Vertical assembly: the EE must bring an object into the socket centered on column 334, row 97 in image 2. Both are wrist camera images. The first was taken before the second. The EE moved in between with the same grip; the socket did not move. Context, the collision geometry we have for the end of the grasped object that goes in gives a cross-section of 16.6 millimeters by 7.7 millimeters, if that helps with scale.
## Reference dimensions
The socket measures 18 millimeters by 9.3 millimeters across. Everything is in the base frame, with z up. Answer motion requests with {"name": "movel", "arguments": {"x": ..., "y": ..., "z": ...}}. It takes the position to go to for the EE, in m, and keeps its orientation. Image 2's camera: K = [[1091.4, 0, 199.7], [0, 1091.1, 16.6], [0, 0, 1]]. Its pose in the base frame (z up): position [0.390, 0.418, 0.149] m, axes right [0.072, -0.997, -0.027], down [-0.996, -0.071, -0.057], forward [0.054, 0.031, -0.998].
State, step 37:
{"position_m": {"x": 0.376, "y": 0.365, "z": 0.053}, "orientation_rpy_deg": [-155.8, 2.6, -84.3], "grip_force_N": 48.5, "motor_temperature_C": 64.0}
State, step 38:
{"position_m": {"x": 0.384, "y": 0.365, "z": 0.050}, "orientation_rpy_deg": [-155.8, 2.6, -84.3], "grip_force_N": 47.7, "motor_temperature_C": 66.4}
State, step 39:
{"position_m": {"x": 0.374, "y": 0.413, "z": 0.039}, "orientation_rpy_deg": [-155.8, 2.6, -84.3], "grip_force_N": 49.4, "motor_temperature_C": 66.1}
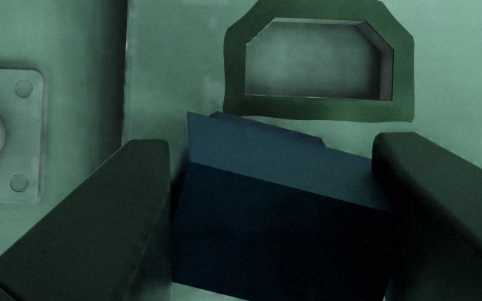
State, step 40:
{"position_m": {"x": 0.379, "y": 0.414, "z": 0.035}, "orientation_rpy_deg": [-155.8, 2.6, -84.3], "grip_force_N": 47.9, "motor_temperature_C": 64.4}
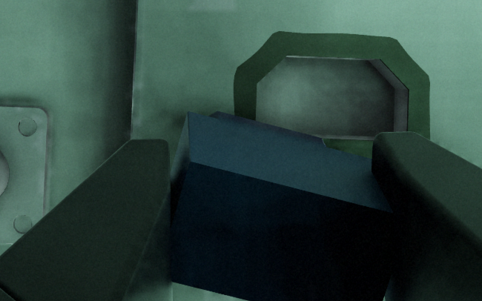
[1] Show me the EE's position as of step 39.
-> {"x": 0.374, "y": 0.413, "z": 0.039}
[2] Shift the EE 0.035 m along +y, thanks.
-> {"name": "movel", "arguments": {"x": 0.379, "y": 0.449, "z": 0.035}}
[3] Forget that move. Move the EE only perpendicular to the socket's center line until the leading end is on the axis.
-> {"name": "movel", "arguments": {"x": 0.386, "y": 0.405, "z": 0.035}}
